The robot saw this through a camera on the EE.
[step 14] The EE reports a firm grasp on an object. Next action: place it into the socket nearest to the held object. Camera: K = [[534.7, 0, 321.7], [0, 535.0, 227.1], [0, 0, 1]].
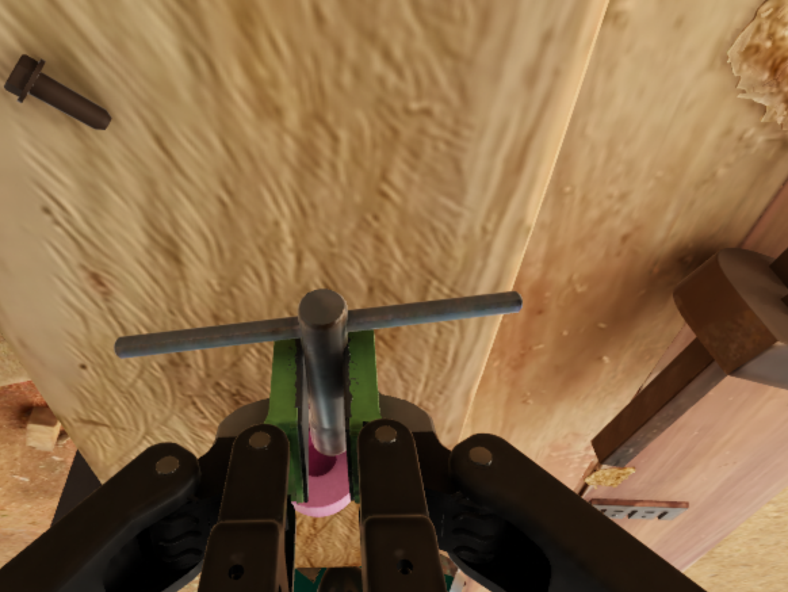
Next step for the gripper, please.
Swing the object's back end 12° toward the bottom of the picture, pivoting on its leading end. Shift the object 6 mm to the left and 5 mm toward the bottom of the picture. Then guide it straight in.
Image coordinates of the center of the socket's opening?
(315, 452)
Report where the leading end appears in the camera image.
(331, 436)
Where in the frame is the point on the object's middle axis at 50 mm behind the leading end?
(326, 362)
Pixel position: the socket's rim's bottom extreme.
(315, 476)
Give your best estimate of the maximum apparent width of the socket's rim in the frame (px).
47 px
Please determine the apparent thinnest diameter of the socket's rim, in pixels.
43 px
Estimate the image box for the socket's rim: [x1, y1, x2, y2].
[294, 430, 337, 476]
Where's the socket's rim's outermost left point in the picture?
(294, 453)
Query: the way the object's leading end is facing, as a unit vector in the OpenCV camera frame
[0.05, 0.71, 0.71]
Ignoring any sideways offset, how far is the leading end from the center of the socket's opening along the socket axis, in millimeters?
Hard to tell from nearly end-on: roughly 0 to 12 mm. A side view would settle it.
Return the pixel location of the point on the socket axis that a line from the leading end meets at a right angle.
(315, 451)
